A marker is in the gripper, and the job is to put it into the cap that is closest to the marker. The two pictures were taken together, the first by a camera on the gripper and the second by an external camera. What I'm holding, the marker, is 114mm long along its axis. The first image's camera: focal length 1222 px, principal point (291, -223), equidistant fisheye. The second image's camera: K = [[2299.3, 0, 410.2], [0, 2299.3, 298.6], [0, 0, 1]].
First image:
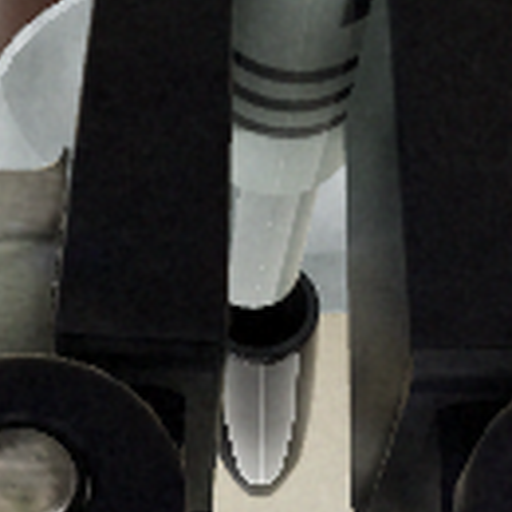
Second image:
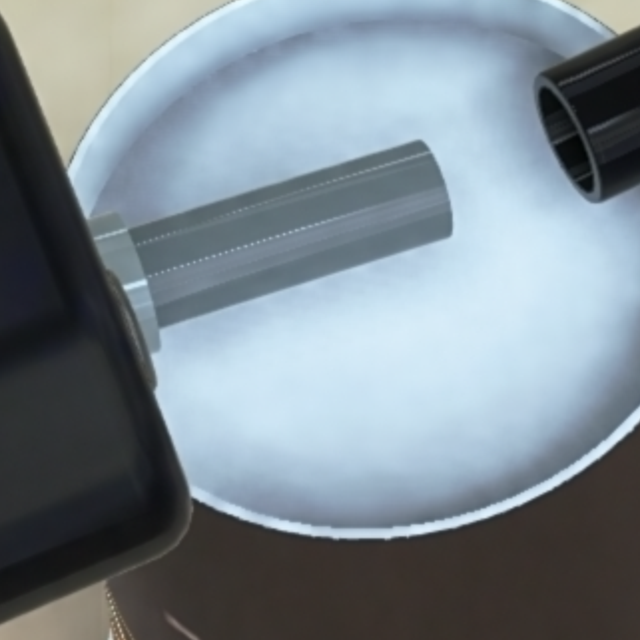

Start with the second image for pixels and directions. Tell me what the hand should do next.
Swing the marker's tail end 7 degrees down in the image and 4 degrees away from the camera, pivoting on its leading end. Move the marker 1 mm down in the image and 3 mm away from the camera. Then guide it straight in.
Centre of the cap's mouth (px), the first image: (259, 304)
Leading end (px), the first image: (251, 264)
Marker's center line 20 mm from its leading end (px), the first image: (267, 165)
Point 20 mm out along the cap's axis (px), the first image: (259, 199)
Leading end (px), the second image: (432, 189)
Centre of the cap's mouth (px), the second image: (566, 139)
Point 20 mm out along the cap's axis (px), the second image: (363, 234)
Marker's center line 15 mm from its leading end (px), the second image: (268, 240)
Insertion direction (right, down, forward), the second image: [0.89, -0.42, 0.17]
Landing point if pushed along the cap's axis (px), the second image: (569, 125)
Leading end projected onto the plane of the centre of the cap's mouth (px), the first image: (252, 330)
